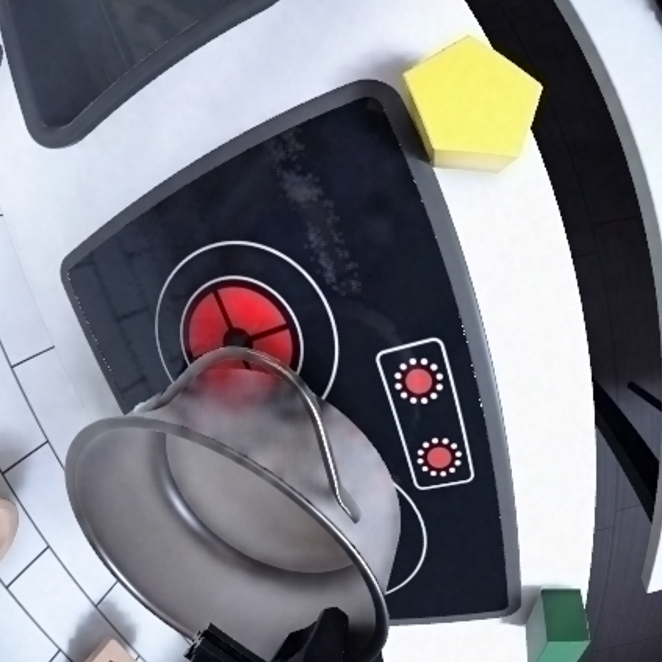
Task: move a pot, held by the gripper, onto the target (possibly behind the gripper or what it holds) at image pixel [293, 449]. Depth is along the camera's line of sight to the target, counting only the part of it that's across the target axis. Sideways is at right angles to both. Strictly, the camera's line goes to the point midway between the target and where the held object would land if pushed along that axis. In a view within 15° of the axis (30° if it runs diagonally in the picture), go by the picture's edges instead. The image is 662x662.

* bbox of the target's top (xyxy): [65, 92, 508, 617]
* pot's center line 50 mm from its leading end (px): (203, 578)
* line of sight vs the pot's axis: 48°
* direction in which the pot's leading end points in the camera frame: [0.38, -0.49, 0.78]
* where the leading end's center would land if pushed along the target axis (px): (294, 445)
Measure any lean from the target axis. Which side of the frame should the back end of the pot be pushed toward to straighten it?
Right
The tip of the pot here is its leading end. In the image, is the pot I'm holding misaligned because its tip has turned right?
Yes
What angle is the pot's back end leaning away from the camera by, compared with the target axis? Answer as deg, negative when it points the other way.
5
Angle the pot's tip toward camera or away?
away
